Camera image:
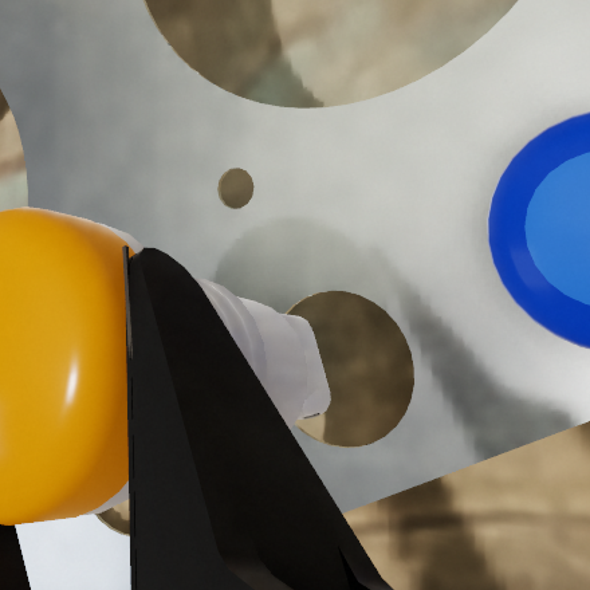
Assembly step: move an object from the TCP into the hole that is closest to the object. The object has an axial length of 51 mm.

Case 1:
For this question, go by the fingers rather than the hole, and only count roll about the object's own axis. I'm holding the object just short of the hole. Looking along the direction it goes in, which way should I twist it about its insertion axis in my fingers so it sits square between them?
Counterclockwise

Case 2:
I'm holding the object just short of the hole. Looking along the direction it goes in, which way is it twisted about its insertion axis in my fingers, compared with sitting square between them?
Clockwise

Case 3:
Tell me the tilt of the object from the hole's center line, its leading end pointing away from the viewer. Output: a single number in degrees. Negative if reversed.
-1.8

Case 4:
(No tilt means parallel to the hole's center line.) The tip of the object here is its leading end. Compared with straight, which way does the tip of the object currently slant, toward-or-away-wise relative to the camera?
Toward the camera

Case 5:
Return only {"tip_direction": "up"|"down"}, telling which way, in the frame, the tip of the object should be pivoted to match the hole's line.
{"tip_direction": "up"}

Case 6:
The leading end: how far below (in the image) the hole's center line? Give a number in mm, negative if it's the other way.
-0.4

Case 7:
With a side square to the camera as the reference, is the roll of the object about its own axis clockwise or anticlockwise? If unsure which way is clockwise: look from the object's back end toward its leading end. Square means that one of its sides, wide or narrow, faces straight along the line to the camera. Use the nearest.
Anticlockwise

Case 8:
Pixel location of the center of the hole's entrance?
x=337, y=368

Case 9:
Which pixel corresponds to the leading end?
x=279, y=377

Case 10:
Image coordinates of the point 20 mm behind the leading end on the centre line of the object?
x=184, y=371

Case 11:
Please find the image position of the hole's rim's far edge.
x=270, y=382

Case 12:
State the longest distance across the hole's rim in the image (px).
161

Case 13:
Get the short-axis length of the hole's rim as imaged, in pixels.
142

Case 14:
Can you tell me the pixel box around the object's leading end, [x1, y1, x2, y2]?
[224, 316, 340, 436]

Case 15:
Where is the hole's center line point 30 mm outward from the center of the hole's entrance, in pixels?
x=229, y=392

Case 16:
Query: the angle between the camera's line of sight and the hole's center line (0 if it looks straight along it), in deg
24.3

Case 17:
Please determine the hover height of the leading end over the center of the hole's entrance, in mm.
17.2

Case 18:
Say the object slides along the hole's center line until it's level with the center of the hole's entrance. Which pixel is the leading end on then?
x=335, y=365
